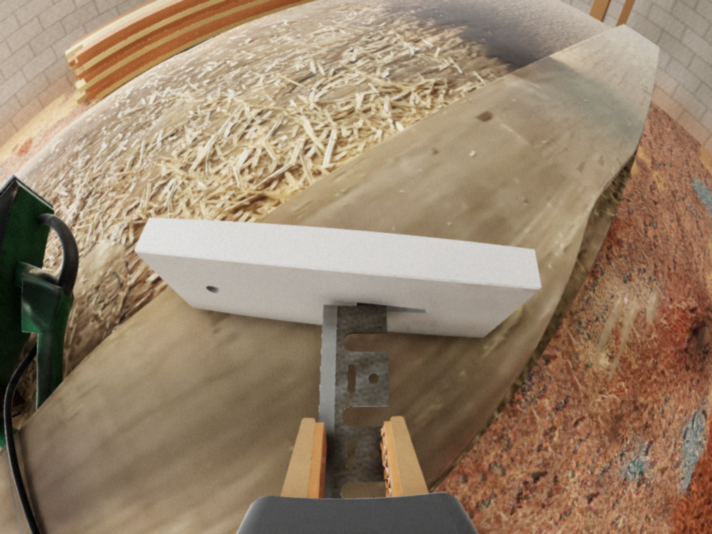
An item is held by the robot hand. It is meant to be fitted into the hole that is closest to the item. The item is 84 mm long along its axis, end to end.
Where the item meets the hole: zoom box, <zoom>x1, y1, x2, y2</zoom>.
<zoom>110, 174, 470, 534</zoom>
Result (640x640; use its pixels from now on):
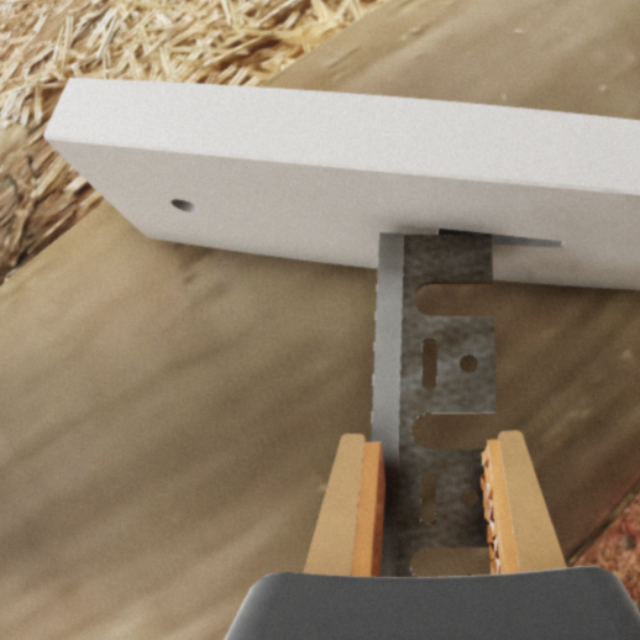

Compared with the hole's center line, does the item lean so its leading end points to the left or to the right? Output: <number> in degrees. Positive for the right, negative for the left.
-5

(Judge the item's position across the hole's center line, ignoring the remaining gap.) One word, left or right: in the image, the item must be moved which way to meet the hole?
right

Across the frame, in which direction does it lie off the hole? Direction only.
left

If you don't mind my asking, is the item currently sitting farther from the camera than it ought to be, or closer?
closer

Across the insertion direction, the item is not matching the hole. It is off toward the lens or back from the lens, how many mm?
Toward the lens, 6.0 mm.

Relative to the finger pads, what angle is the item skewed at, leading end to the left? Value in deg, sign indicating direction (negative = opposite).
-2
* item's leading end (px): (435, 235)
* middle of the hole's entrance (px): (500, 240)
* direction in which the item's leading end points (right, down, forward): [0.01, -0.88, 0.48]
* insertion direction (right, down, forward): [0.10, -0.87, 0.48]
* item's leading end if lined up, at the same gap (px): (499, 250)
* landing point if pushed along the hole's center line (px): (436, 225)
